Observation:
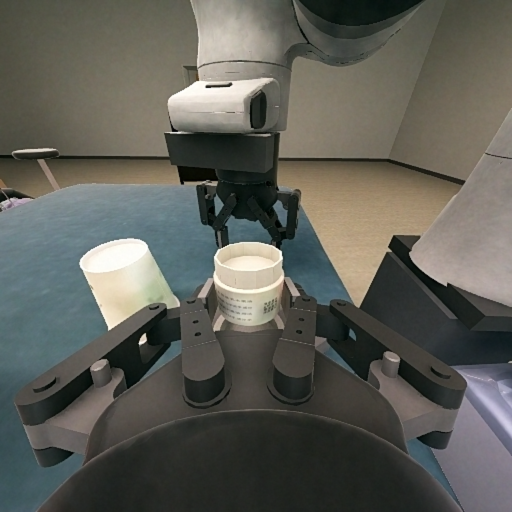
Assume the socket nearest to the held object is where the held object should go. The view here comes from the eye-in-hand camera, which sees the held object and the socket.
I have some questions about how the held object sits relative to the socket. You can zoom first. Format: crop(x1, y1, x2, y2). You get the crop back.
crop(160, 200, 360, 400)
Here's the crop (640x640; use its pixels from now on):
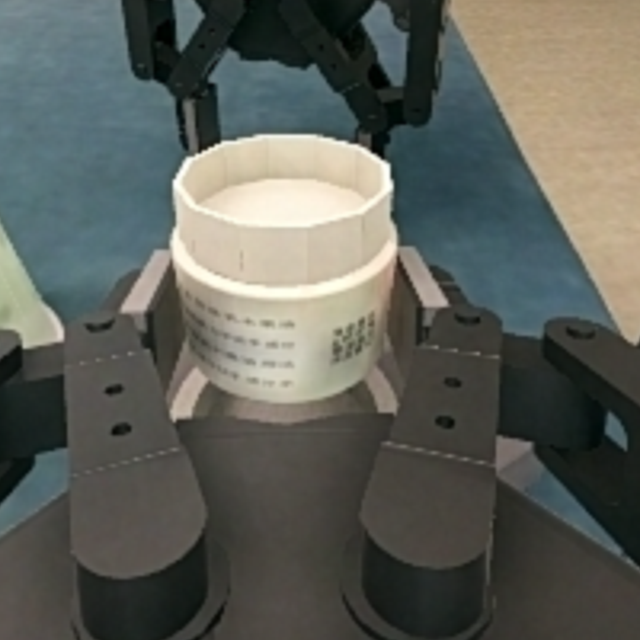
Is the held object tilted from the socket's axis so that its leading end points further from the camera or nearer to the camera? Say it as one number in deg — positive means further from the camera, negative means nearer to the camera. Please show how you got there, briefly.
If it were straight, the held object would be seen about 40° from end-on
It's seen about 51° from end-on
Its rear end leans 51 - 40 = 11° further from the camera, so its leading end points nearer to the camera
=> -11
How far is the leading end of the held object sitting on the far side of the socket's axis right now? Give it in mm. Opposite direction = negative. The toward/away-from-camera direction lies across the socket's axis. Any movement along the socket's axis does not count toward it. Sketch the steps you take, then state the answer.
Leading end at (286, 333), socket at (285, 418)
Gap along the axis ≈ 36.2 mm
Pushed straight in, it lands at (287, 418)
Its miss has a component of 0.2 px nearer to the camera
Scale that way ≈ 3.15 px/mm
Offset = 0.2 / 3.15 = 0.1 mm
=> -0.1
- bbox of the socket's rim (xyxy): [190, 343, 379, 514]
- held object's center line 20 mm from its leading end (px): (285, 266)
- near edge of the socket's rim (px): (286, 514)
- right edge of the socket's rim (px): (379, 416)
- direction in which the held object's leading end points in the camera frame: [0.00, 0.90, 0.43]
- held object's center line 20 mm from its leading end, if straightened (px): (286, 275)
